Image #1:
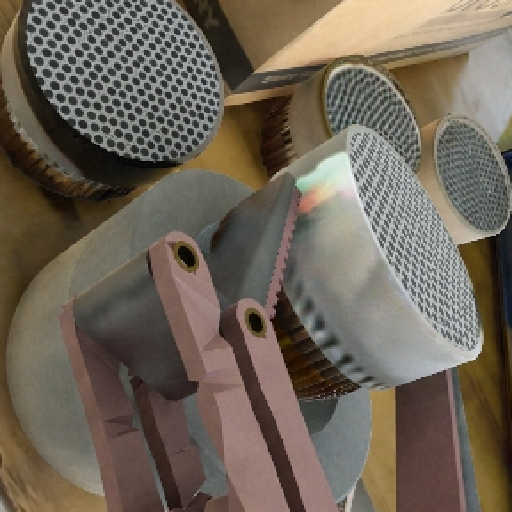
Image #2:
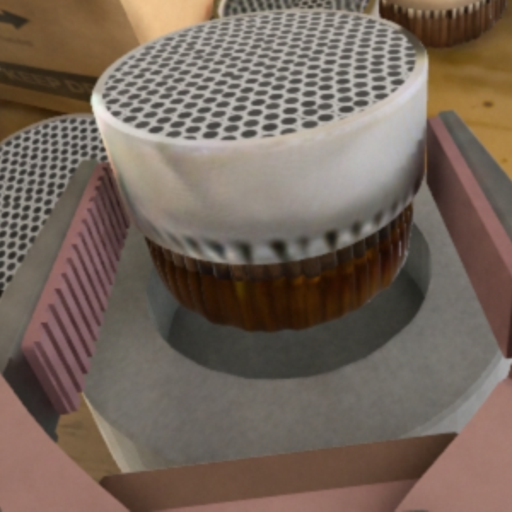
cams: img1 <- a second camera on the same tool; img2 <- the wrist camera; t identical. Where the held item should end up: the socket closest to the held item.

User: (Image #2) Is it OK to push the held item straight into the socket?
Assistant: Not yet. Move the held item 8 mm towards the camera. Then slide it straight in.
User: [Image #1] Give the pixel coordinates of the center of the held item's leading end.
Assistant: (279, 301)
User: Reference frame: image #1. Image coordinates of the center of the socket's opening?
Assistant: (272, 320)
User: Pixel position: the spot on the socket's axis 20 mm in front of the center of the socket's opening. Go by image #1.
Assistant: (317, 298)
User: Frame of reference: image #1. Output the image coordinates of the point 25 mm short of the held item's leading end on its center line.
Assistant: (336, 274)
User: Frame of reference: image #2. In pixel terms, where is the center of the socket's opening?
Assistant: (287, 261)
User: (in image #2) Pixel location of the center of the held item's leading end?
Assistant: (282, 237)
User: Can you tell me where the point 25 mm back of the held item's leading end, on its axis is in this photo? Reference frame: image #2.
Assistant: (272, 168)
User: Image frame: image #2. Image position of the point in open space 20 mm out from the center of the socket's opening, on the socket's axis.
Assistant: (278, 206)
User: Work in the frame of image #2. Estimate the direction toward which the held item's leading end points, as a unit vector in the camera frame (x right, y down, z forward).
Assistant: [0.11, 0.83, 0.54]
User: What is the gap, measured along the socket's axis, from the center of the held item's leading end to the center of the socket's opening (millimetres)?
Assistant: 2
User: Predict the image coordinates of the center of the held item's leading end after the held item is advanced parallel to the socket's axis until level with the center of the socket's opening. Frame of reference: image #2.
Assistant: (284, 244)
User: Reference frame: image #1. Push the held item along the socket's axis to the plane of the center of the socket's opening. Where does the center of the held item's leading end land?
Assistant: (274, 304)
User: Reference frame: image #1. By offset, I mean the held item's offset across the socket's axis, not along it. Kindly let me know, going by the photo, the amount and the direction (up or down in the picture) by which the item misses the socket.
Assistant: Up, 5 mm
